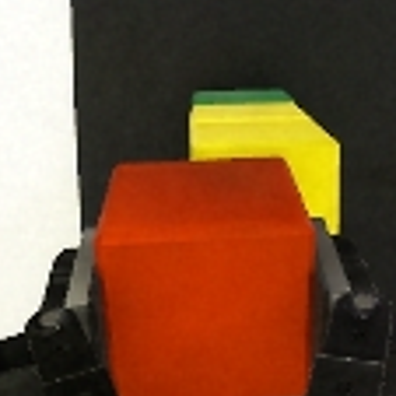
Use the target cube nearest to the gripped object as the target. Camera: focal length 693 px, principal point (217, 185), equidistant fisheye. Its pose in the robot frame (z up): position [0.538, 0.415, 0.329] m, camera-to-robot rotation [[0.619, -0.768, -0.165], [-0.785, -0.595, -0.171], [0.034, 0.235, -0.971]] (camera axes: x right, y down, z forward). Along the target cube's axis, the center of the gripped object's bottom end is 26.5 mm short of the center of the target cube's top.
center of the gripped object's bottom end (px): (203, 236)
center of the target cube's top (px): (268, 214)
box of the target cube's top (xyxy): [193, 142, 339, 284]
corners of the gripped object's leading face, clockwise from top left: (114, 163), (285, 154), (284, 301), (129, 309)
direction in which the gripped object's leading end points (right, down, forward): [-0.04, -0.36, 0.93]
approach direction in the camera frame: [-0.03, -0.24, 0.97]
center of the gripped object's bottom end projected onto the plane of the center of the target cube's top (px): (202, 212)
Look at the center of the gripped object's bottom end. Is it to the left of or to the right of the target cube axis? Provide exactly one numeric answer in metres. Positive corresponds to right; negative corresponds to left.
-0.0214
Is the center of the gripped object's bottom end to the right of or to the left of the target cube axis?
left
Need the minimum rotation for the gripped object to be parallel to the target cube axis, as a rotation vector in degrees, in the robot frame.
[-5, 6, 0]
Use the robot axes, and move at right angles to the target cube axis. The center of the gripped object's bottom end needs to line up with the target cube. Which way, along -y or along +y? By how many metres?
-y, 0.0181 m
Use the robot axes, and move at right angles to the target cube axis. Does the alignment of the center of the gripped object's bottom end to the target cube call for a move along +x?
yes
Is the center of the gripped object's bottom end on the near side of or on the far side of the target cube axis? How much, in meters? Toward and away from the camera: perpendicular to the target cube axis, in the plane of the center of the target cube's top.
near side, 0.0057 m
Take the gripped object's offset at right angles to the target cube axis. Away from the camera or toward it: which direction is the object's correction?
Away from the camera.
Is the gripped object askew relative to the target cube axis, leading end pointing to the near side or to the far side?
near side
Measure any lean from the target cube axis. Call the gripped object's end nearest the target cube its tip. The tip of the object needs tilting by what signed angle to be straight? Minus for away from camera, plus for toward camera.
-8°
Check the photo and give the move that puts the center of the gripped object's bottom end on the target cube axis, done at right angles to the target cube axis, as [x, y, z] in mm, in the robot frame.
[12.8, -18.1, 0.0]
